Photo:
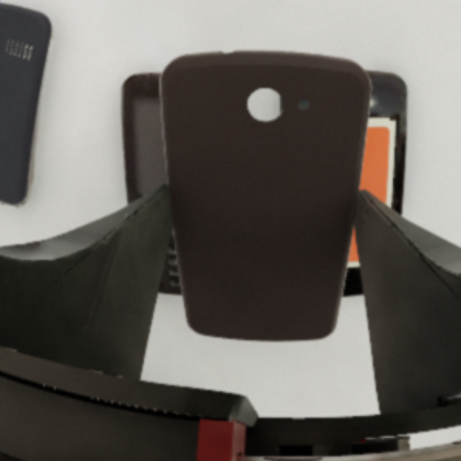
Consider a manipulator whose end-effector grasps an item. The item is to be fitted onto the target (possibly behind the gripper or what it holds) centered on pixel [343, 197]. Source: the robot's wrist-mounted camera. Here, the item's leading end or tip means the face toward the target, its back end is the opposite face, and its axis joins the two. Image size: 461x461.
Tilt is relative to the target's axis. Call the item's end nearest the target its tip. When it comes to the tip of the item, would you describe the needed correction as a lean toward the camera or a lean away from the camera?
Away
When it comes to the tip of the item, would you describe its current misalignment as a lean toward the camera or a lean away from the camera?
Toward
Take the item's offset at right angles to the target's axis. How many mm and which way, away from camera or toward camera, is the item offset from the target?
20.7 mm toward the camera.
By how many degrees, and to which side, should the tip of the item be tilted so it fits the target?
4° to the left
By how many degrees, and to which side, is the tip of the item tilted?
4° to the right
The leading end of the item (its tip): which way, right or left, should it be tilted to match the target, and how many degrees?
Left, 4°
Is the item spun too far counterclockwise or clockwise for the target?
Clockwise
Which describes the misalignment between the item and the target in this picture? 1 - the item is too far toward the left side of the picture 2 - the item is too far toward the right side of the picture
1
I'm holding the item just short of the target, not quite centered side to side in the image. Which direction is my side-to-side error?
Leftward.
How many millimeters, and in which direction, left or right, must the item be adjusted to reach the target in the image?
37.8 mm, right
